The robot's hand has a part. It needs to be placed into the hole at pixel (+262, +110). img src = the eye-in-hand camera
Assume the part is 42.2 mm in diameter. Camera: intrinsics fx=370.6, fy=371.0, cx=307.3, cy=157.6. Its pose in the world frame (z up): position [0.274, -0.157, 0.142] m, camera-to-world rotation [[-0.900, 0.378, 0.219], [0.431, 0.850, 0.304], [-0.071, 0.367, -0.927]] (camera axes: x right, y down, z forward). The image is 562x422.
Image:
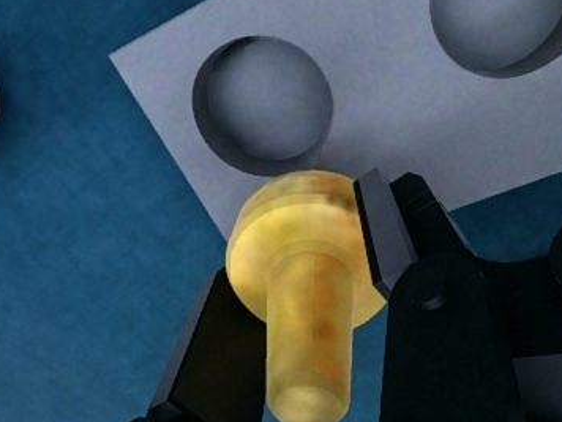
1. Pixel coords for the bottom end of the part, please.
(313, 238)

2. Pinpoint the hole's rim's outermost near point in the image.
(281, 38)

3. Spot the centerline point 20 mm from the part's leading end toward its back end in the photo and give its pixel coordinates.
(309, 290)

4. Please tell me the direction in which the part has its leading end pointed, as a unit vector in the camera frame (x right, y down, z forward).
[0.05, -0.37, 0.93]

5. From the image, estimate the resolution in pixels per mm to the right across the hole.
3.3

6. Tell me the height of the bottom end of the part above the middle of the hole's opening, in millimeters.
23

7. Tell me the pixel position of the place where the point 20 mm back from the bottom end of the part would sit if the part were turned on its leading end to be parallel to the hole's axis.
(308, 290)

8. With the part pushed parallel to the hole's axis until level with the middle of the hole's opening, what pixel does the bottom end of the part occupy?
(317, 199)

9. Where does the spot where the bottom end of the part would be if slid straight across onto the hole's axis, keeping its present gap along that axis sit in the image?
(244, 134)

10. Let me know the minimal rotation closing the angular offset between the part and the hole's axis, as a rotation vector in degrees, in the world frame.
[1, 1, 0]

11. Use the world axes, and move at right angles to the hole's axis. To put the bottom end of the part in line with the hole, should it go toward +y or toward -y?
-y

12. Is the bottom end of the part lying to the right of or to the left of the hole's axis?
Right

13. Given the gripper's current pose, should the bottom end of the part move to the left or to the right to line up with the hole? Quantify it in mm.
25 mm left

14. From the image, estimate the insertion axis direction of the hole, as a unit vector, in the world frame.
[0.00, 0.00, -1.00]

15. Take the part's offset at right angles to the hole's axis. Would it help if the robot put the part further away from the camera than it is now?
No

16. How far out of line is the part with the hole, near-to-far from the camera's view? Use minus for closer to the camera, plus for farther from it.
+23 mm
